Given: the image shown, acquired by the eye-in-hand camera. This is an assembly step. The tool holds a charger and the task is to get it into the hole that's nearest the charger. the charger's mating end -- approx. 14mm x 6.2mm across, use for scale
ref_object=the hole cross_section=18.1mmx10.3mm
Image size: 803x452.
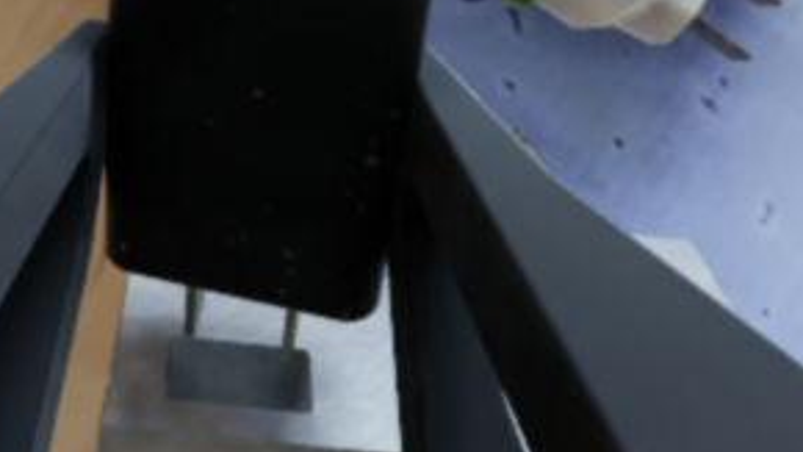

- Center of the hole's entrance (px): (239, 373)
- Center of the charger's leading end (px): (241, 330)
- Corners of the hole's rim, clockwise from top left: (170, 335), (309, 349), (313, 413), (162, 398)
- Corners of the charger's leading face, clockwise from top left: (194, 299), (299, 324), (290, 363), (182, 337)
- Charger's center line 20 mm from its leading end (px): (252, 210)
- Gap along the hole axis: 2.2 mm
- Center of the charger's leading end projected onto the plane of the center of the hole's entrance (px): (239, 344)
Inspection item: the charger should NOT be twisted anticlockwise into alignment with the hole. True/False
False
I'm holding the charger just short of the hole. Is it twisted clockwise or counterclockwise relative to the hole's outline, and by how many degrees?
Clockwise, 10.9 degrees.
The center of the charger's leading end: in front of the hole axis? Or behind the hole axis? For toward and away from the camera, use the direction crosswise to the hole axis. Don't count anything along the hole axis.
Behind
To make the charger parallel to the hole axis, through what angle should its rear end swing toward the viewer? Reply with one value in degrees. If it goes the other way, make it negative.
-7.3
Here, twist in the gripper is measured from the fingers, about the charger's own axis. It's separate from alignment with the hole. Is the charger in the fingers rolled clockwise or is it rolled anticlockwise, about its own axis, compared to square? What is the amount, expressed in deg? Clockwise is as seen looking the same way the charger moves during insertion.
10.1° clockwise
